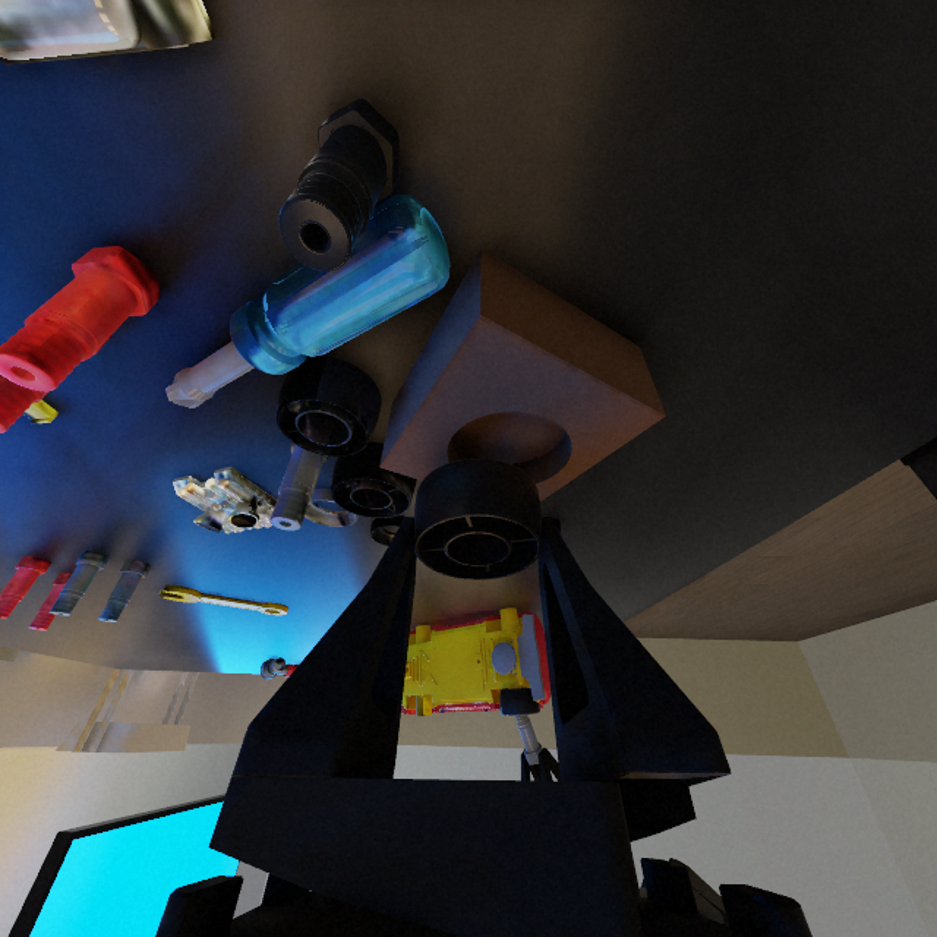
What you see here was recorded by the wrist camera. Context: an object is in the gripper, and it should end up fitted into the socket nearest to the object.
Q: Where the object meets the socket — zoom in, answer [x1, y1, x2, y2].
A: [310, 330, 640, 660]
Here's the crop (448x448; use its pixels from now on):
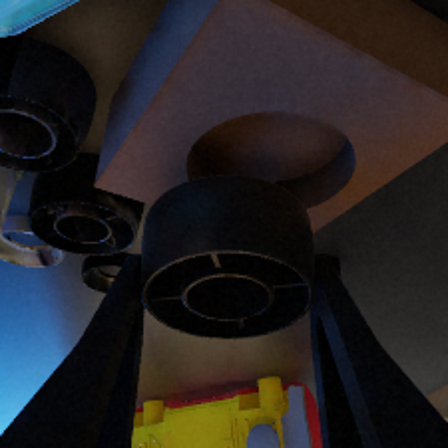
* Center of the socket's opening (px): (269, 170)
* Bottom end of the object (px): (227, 229)
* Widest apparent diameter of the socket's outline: 170 px
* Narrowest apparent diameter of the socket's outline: 103 px
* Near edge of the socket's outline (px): (272, 111)
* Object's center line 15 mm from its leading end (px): (227, 274)
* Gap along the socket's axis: 16.4 mm
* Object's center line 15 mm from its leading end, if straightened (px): (226, 277)
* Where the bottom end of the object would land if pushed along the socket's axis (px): (227, 183)

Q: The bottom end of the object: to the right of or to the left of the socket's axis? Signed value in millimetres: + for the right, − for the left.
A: -12.6

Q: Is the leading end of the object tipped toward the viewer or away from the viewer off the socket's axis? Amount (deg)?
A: 7 degrees away

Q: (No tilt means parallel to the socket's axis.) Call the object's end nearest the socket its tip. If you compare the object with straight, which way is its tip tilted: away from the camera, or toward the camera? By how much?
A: Away from the camera, 7 degrees

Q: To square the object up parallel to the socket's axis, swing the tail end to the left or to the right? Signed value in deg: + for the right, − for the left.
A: -1

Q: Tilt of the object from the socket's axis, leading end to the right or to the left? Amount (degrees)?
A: 1 degree left

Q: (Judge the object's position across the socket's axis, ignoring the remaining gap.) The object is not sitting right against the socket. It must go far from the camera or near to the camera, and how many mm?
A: Near to the camera, by 6.1 mm.

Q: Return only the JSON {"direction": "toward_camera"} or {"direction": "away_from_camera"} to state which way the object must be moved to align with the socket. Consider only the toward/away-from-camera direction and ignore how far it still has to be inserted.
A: {"direction": "toward_camera"}
